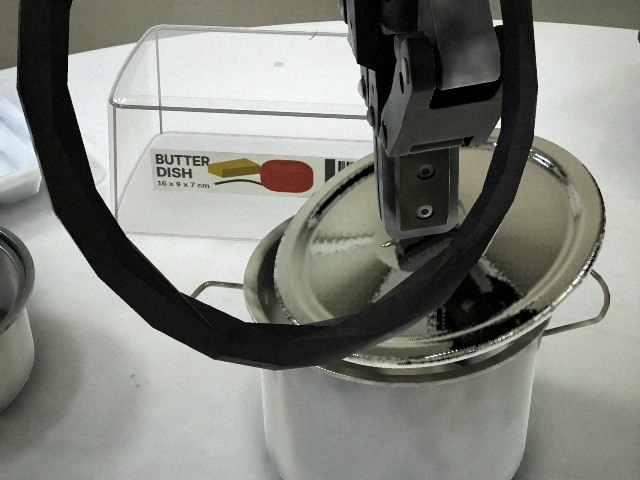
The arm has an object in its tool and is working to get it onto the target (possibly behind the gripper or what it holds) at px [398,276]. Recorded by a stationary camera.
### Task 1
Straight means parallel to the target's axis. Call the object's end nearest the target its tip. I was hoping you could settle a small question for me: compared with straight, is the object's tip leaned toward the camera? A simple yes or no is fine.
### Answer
No

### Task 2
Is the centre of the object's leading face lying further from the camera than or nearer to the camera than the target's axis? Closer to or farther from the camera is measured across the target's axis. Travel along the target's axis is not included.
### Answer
nearer

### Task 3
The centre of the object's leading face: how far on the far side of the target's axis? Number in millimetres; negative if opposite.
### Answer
-3

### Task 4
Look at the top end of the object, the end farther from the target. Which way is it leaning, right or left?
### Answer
Left

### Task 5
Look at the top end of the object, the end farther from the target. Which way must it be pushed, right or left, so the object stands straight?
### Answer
Right
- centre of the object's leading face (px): (434, 238)
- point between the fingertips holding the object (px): (418, 222)
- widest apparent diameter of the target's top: 313 px
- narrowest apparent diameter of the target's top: 191 px
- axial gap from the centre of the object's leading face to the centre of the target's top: 17 mm
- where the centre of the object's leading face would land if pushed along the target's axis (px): (431, 283)
